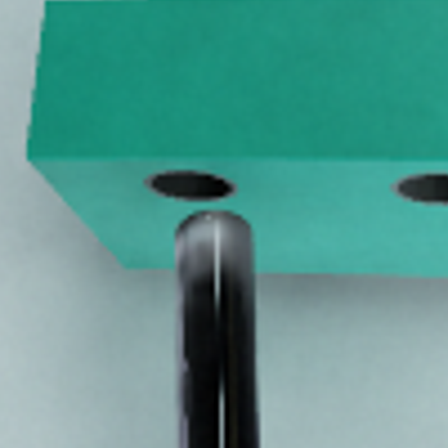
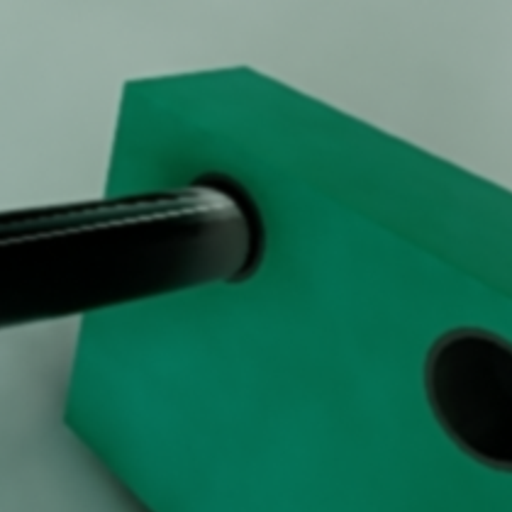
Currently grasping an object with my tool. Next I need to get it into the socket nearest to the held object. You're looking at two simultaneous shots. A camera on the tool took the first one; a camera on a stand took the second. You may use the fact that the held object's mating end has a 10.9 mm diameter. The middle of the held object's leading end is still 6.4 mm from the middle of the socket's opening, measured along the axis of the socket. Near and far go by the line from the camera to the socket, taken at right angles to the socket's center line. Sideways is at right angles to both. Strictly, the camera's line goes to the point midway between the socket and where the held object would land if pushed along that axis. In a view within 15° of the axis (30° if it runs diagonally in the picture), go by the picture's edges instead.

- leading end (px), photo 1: [213, 222]
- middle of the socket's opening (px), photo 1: [191, 186]
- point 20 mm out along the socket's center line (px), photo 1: [180, 320]
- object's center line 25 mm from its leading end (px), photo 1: [217, 390]
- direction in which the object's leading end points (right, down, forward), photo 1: [-0.01, -0.94, 0.35]
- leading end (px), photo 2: [215, 232]
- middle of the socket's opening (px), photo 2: [221, 227]
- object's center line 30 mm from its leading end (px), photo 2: [44, 262]
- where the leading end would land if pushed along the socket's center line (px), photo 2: [252, 223]
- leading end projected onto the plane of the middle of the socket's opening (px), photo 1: [216, 179]
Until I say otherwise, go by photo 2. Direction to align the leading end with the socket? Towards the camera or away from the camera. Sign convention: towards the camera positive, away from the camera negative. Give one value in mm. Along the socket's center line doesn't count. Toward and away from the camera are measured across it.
-5
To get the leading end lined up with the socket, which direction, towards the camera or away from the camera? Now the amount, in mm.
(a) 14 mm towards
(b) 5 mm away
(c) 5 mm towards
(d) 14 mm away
b
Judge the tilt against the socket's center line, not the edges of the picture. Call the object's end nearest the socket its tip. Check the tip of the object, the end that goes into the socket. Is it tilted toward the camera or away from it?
Away from it
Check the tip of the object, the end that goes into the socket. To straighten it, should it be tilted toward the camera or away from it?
Toward the camera
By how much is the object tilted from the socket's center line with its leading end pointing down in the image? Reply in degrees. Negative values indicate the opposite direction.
2
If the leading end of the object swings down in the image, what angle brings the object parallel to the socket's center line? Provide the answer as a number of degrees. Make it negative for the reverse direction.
-2
